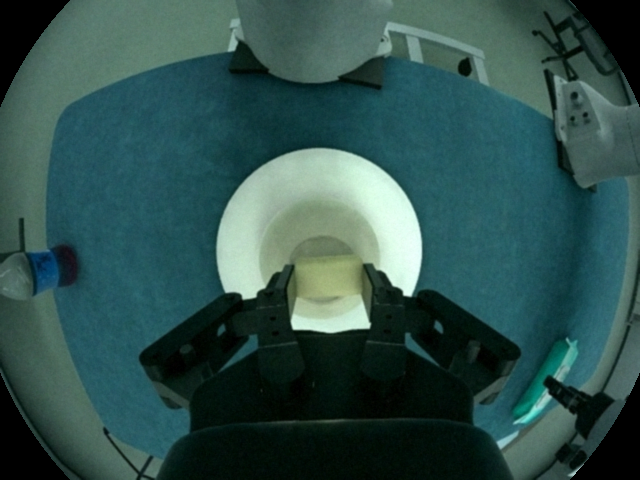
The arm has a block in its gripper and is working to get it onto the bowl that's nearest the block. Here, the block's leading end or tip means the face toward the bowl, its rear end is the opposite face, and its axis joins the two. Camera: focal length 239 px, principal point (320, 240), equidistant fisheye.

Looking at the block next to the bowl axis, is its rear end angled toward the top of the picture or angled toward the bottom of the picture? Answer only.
down
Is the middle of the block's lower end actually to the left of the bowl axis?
no
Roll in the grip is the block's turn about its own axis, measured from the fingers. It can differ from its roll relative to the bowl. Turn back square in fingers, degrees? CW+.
+3°
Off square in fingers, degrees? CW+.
-3°
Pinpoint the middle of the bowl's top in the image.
(322, 270)
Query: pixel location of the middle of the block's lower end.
(328, 272)
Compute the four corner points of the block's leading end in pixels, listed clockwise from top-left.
(295, 257), (359, 253), (360, 286), (299, 290)
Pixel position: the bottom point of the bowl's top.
(322, 303)
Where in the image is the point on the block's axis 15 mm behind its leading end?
(329, 280)
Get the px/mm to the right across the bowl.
1.4
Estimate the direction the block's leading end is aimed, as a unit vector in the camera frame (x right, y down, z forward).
[0.02, -0.20, 0.98]
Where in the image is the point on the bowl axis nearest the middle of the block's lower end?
(323, 274)
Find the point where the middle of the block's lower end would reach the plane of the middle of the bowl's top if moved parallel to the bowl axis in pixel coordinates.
(327, 269)
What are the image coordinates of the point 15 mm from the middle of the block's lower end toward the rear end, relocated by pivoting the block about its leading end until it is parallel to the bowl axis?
(330, 278)
